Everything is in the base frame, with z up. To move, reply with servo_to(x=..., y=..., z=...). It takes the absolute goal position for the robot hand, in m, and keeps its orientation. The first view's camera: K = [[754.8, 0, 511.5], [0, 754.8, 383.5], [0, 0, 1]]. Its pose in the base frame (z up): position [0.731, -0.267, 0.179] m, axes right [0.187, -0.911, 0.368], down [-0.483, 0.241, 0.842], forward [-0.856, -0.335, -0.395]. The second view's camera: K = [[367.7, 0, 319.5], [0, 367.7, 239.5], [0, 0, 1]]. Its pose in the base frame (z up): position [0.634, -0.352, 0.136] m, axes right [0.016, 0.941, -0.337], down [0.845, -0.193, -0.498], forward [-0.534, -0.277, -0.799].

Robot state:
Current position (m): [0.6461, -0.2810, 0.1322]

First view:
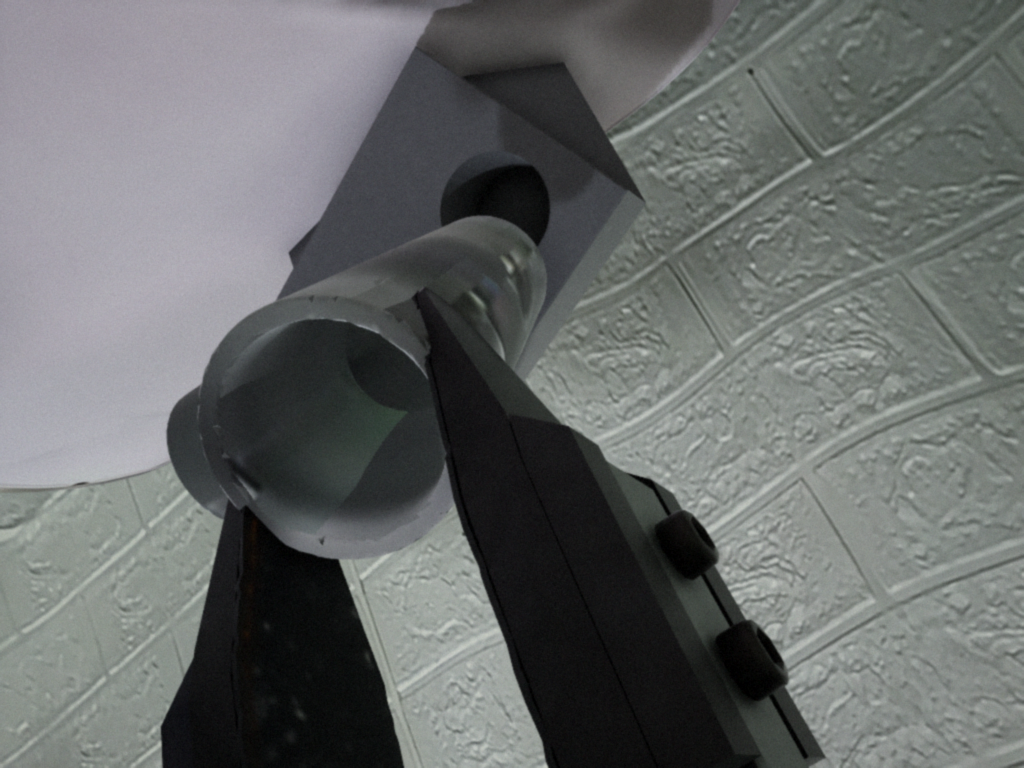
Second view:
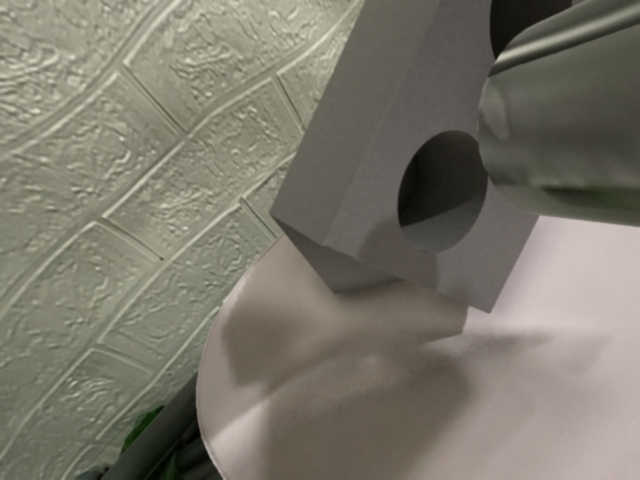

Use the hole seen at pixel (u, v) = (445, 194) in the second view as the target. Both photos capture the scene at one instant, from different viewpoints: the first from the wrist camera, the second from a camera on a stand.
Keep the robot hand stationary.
servo_to(x=0.6461, y=-0.2810, z=0.1322)
